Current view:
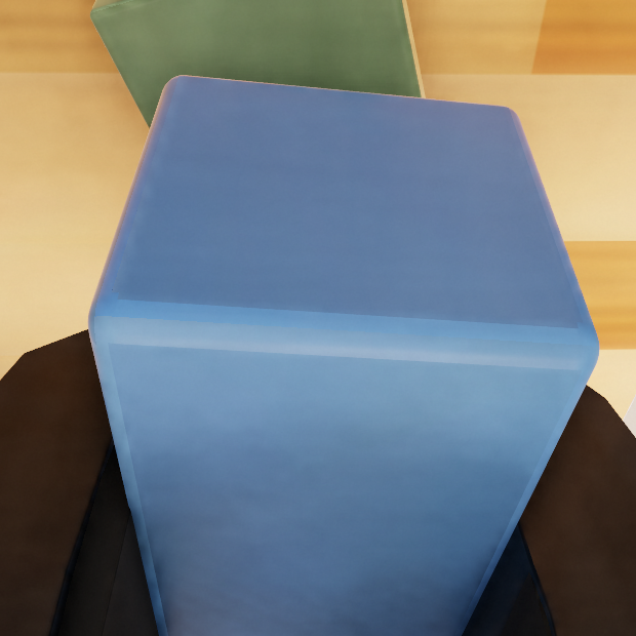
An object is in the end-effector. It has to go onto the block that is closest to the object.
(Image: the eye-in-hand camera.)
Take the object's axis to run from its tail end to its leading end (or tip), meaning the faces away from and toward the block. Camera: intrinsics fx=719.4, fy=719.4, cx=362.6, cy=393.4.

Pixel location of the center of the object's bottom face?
(321, 355)
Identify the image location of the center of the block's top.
(323, 224)
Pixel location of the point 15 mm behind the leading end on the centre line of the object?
(320, 464)
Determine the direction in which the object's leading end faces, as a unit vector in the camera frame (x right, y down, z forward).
[-0.03, -0.72, 0.69]
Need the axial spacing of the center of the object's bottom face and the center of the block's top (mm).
18.6
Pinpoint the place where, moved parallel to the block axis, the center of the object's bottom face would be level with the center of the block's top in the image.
(322, 245)
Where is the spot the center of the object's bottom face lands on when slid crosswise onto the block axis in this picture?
(322, 334)
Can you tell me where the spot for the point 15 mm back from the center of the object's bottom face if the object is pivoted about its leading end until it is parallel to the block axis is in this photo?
(320, 471)
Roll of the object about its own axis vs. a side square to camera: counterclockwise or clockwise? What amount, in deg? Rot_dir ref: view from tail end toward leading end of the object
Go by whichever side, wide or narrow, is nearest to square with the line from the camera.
4° clockwise
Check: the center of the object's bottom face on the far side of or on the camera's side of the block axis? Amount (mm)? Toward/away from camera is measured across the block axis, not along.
3.3 mm to the far side
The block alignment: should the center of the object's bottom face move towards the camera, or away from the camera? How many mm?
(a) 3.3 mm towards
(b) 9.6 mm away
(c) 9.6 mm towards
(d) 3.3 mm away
a
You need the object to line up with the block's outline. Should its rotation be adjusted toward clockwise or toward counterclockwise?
It should be adjusted toward counterclockwise.
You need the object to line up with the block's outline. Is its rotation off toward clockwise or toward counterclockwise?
It's off toward clockwise.
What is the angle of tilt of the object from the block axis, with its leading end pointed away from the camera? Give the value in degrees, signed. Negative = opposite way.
4
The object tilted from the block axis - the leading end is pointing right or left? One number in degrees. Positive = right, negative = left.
0
